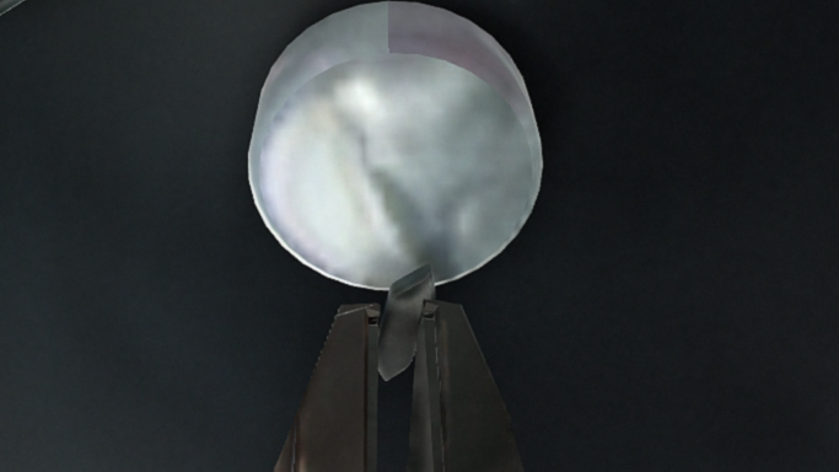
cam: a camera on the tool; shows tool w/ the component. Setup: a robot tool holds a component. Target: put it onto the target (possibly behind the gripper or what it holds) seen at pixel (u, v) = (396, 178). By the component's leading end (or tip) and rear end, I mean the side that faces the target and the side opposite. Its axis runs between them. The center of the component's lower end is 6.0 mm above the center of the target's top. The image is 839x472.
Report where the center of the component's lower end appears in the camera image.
(403, 318)

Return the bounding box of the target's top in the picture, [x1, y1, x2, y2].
[251, 45, 539, 294]

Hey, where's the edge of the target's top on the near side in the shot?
(393, 44)

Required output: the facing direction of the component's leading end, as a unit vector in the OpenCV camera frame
[-0.06, -0.59, 0.81]

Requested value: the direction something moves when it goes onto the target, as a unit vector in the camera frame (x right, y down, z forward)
[-0.06, -0.53, 0.85]

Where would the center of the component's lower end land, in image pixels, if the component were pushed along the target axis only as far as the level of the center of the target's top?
(402, 290)

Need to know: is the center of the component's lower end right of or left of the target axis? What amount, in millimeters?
0 mm

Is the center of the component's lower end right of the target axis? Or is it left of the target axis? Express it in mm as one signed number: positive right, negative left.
0

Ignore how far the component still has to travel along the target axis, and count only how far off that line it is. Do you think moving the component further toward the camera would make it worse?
No

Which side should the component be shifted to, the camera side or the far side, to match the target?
The camera side, 17 mm.

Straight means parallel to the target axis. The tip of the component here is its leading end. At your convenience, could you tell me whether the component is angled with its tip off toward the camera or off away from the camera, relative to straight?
Toward

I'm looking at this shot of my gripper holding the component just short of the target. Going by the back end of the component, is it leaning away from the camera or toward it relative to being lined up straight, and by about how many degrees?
Away from the camera, 4°
